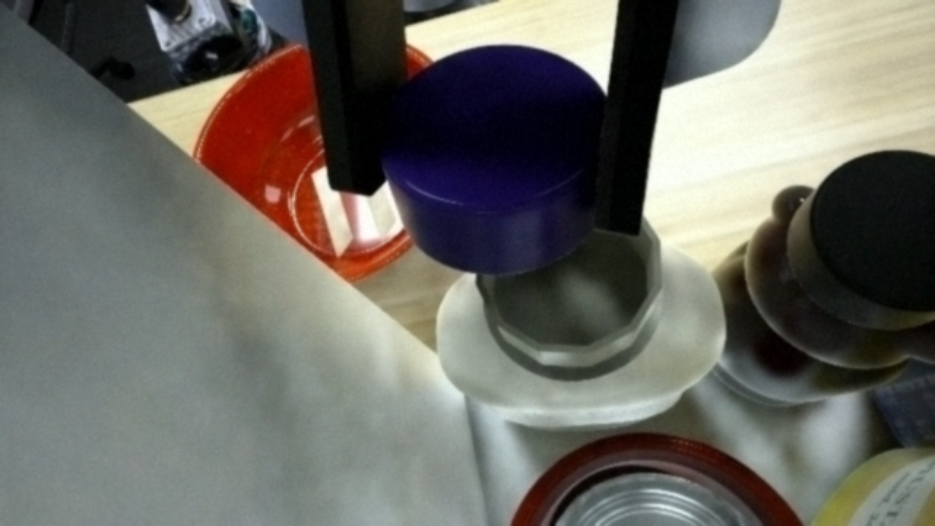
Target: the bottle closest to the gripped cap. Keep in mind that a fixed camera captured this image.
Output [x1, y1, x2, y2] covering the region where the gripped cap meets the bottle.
[290, 0, 730, 440]
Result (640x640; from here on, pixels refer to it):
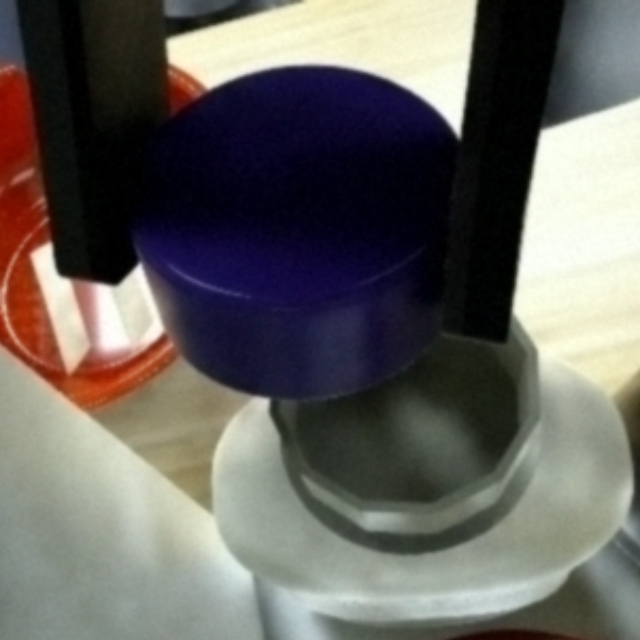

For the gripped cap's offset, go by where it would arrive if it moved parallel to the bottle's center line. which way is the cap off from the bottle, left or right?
left

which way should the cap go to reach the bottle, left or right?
right

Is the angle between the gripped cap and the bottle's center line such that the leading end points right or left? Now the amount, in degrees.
6° left

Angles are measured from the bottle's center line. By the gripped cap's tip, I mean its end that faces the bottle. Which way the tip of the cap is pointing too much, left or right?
It points too much to the left.

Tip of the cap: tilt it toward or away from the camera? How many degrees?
Away, 12°

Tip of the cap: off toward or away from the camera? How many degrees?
Toward, 12°

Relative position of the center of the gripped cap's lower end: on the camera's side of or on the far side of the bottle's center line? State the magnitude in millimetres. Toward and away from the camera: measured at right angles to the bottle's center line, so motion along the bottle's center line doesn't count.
15.6 mm to the far side

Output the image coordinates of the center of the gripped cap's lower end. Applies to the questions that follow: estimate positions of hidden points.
(304, 270)

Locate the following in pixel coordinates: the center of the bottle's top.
(400, 381)

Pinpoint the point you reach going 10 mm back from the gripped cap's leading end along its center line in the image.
(298, 217)

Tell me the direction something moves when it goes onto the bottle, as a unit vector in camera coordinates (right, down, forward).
[0.19, 0.34, 0.92]

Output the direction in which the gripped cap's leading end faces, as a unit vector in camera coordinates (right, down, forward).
[0.13, 0.55, 0.83]

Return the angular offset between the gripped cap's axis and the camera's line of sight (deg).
41

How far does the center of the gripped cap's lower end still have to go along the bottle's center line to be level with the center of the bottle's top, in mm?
7.7 mm

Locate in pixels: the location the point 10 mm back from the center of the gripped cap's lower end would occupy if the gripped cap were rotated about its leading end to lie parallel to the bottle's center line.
(292, 233)

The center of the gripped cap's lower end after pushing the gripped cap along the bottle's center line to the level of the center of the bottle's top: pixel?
(312, 295)

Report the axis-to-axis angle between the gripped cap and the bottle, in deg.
14
